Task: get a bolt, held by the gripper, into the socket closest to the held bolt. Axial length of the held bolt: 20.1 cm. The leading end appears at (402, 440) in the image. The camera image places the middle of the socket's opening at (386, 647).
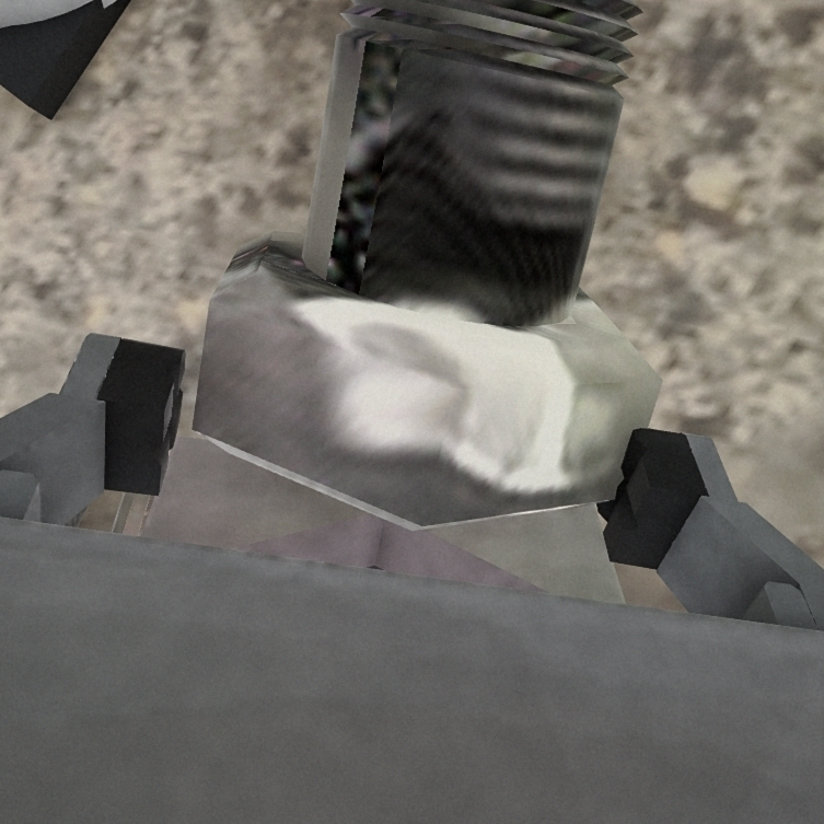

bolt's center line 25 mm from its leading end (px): (429, 314)
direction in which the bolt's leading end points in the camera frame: [-0.19, 0.91, 0.36]
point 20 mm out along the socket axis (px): (403, 572)
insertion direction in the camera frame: [-0.17, 0.84, 0.52]
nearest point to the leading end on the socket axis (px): (421, 496)
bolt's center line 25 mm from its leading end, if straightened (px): (427, 323)
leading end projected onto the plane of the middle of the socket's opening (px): (371, 587)

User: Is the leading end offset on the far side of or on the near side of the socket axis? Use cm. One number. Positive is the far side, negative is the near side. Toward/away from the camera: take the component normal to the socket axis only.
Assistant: 1.57

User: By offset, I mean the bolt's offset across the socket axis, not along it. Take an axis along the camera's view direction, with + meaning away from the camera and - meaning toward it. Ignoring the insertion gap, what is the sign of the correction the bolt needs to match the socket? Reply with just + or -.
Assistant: -

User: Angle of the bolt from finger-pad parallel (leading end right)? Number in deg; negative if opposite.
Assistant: 0.6

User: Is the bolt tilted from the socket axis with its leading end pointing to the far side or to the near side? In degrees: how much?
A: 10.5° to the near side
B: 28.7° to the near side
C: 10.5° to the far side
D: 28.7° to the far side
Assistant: A

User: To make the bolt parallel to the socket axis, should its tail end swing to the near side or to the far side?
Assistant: near side
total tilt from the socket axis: 10.5°
